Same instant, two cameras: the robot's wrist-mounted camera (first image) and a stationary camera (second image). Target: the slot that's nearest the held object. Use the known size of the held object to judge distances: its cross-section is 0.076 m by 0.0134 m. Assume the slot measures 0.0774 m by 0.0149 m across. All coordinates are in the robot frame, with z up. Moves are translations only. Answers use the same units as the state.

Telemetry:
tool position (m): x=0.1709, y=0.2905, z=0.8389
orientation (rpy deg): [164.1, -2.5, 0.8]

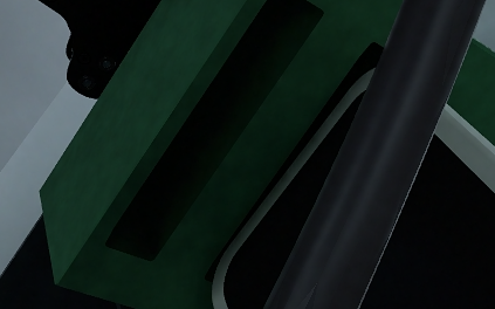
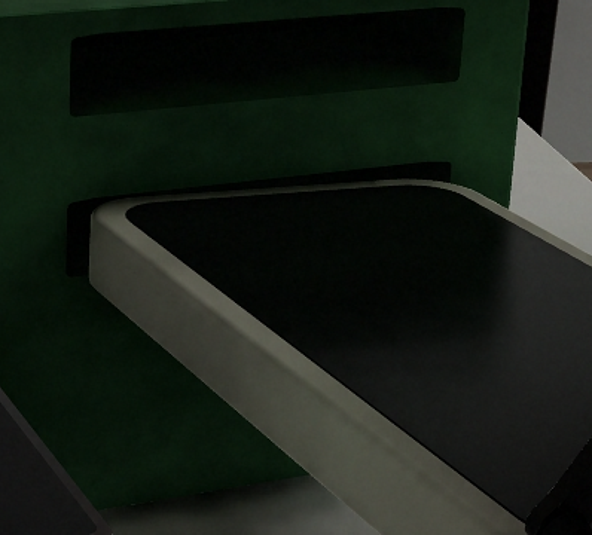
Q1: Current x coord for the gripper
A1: 0.1709

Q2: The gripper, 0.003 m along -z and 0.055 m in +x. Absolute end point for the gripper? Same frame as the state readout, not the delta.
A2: x=0.2259, y=0.2905, z=0.8359
